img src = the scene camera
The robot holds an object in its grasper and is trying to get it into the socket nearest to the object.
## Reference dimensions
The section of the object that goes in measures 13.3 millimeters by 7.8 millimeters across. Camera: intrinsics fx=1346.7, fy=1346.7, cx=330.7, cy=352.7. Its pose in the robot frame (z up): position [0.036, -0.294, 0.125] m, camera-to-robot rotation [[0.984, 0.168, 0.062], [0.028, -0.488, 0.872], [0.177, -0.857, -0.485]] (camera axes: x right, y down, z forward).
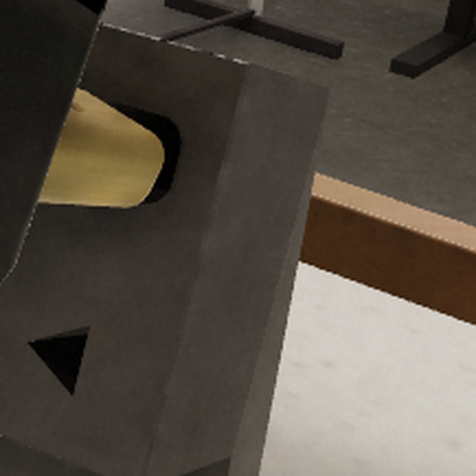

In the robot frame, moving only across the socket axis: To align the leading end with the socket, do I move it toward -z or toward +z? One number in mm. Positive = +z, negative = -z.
-0.3
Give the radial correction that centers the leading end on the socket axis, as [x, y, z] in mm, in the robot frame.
[-2.3, 0.9, -0.3]
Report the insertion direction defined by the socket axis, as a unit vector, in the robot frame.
[0.37, 0.87, -0.33]
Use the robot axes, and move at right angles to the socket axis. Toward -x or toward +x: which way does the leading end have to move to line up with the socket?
-x
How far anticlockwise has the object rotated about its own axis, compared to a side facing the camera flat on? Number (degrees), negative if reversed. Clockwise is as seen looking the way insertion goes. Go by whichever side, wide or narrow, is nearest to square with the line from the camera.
-21.6
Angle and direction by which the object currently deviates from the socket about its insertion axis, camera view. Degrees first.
14.1° clockwise
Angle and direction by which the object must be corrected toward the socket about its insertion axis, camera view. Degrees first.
14.1° counterclockwise
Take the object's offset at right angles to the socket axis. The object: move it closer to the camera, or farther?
Farther
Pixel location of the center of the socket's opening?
(113, 147)
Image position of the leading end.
(112, 149)
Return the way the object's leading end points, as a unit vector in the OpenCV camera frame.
[0.32, -0.07, 0.94]
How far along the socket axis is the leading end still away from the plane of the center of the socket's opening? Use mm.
4.7 mm
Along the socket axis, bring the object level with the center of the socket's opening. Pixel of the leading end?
(135, 152)
